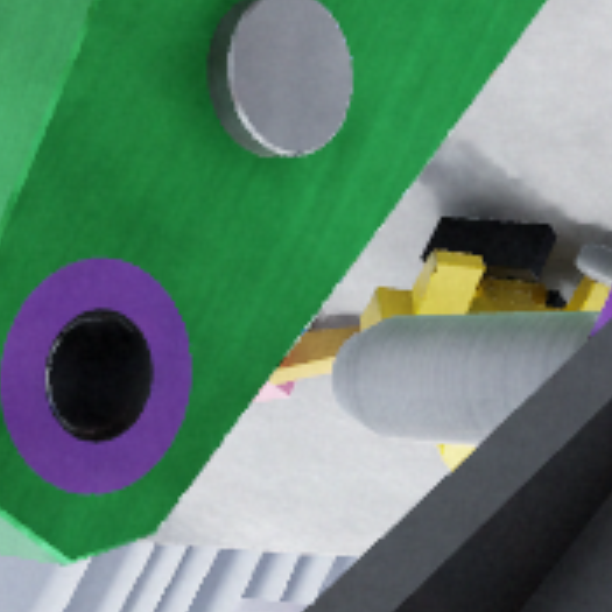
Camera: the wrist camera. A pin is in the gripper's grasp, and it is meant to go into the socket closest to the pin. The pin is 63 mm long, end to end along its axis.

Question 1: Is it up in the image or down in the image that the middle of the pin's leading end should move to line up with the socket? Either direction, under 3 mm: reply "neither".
neither

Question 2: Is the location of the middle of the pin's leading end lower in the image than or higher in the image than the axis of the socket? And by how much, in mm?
0 mm

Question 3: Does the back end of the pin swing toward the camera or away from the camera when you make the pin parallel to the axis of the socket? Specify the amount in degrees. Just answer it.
8° away

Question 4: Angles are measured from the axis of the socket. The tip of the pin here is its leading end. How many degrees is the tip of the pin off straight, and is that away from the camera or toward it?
8°, away from the camera
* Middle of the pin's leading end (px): (365, 377)
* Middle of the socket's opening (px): (99, 375)
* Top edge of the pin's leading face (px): (366, 327)
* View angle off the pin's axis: 35°
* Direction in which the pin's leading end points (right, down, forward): [-0.60, 0.12, 0.79]

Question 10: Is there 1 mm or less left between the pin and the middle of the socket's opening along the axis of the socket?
No
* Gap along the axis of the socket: 29 mm
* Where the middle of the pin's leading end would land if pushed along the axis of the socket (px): (105, 372)
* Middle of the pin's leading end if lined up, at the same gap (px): (359, 381)
